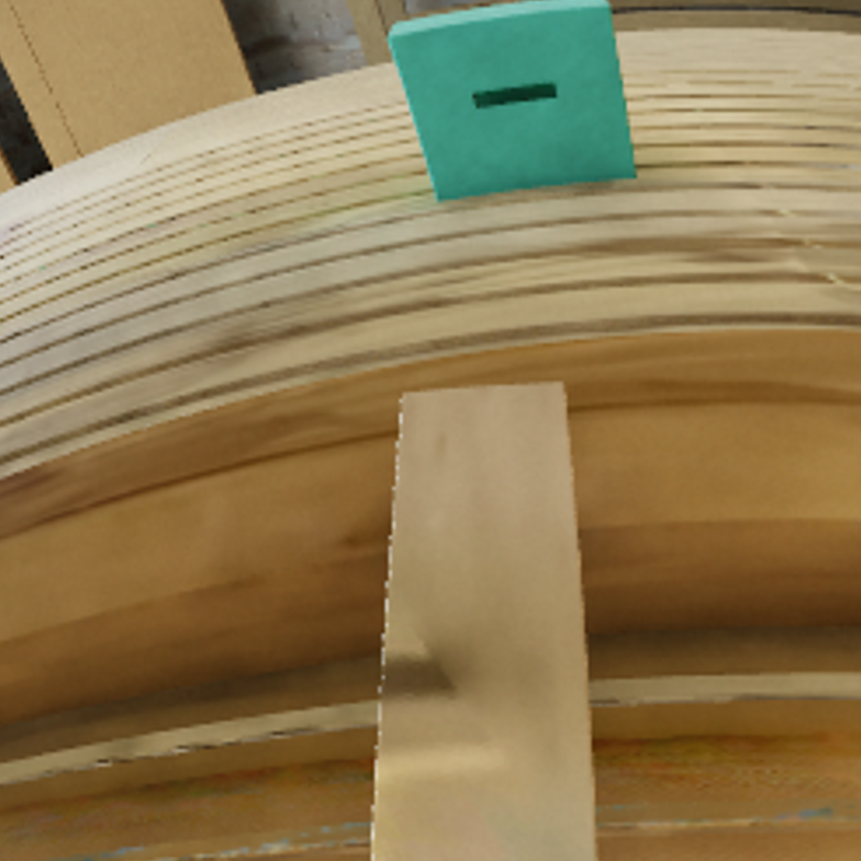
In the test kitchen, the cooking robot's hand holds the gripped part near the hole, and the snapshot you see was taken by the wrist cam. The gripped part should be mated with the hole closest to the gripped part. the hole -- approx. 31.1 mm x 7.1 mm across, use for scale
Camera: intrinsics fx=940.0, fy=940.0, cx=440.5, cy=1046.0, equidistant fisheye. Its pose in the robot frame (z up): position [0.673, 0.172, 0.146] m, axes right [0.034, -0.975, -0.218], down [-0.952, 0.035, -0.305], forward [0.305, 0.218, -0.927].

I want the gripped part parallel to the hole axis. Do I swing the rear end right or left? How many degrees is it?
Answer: left, 1 deg
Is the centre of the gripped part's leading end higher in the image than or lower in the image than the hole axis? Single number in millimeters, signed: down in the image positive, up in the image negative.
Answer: 0.0
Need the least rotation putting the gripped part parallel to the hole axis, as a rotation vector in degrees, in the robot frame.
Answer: [0, 5, 1]
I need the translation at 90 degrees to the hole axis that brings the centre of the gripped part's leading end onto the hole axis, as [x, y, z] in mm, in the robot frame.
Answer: [0.0, -11.2, -2.5]
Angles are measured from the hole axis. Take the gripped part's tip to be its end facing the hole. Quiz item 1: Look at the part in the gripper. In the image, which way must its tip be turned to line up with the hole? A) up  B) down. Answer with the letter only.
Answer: B
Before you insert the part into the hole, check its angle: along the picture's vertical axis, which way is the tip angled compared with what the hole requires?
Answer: Up
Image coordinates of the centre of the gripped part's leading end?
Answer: (484, 396)
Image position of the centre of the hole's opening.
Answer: (515, 95)
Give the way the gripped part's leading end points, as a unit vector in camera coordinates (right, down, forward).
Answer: [0.02, -0.98, 0.22]
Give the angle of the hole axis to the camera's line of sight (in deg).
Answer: 14 deg
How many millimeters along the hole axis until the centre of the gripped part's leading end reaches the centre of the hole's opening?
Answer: Hard to tell when looking along the axis: about 233 to 275 mm. A look from the side would settle it.
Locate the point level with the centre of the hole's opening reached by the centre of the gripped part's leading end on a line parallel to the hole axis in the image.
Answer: (484, 93)
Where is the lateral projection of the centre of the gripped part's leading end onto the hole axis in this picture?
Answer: (545, 399)
